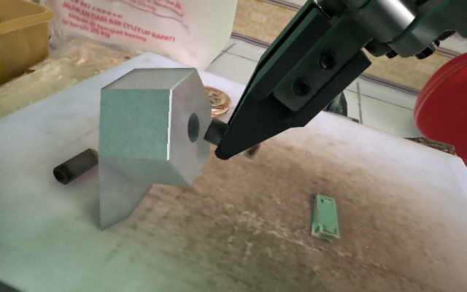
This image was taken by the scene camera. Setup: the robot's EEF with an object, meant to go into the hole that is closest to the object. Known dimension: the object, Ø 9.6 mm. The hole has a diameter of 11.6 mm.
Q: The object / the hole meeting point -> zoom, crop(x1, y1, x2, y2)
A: crop(170, 60, 270, 160)
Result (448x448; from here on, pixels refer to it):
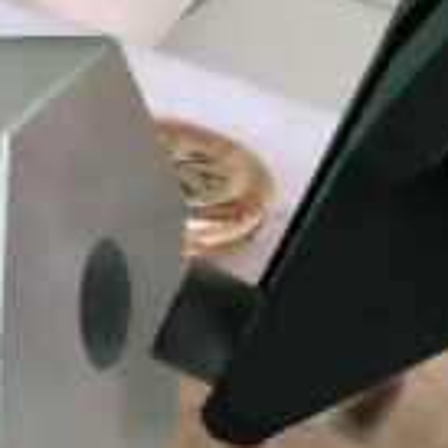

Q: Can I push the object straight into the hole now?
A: No. Swing the object's tail end 23° up in the image and 21° closer to the camera, pivoting on its leading end. Then push it straight in.

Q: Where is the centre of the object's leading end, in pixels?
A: [170, 306]

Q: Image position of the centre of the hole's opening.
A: [106, 304]

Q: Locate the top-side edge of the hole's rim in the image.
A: [108, 237]

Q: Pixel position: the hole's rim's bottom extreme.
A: [103, 371]

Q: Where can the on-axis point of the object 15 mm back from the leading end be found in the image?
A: [327, 381]

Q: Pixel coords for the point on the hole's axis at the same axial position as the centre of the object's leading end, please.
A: [169, 307]

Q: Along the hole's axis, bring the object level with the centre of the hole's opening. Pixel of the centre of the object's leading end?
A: [107, 303]

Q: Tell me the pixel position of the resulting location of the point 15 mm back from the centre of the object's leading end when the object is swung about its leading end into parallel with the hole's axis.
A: [341, 313]
